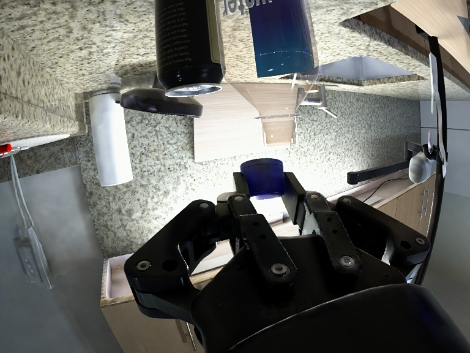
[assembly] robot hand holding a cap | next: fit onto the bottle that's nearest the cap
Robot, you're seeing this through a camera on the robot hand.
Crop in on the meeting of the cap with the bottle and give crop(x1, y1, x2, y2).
crop(210, 110, 330, 230)
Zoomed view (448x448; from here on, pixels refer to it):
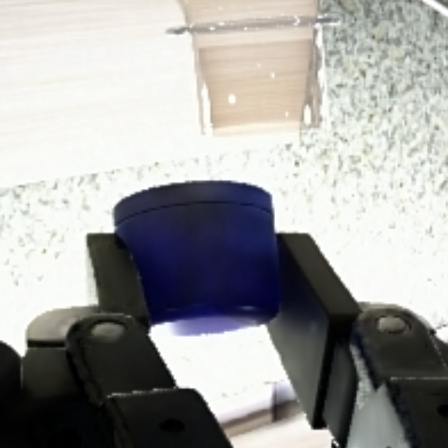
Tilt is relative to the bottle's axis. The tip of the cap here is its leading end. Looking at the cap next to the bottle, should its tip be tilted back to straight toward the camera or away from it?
Its tip should be tilted back toward the camera.
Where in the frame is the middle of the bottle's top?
(262, 128)
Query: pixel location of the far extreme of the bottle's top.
(259, 122)
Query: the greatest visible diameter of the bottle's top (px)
135 px
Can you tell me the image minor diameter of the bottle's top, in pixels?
13 px
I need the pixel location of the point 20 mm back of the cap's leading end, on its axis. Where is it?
(200, 308)
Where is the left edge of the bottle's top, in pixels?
(194, 133)
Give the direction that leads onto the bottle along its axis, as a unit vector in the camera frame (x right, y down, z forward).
[-0.10, -0.97, -0.21]
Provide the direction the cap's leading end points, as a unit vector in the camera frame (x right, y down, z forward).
[-0.05, -0.97, 0.25]
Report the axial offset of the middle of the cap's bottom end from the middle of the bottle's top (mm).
14 mm
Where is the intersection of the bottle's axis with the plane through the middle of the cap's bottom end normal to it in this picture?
(267, 199)
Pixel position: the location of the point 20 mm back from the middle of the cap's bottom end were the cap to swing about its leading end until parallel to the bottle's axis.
(200, 306)
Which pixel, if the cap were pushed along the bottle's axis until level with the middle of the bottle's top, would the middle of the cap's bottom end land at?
(186, 134)
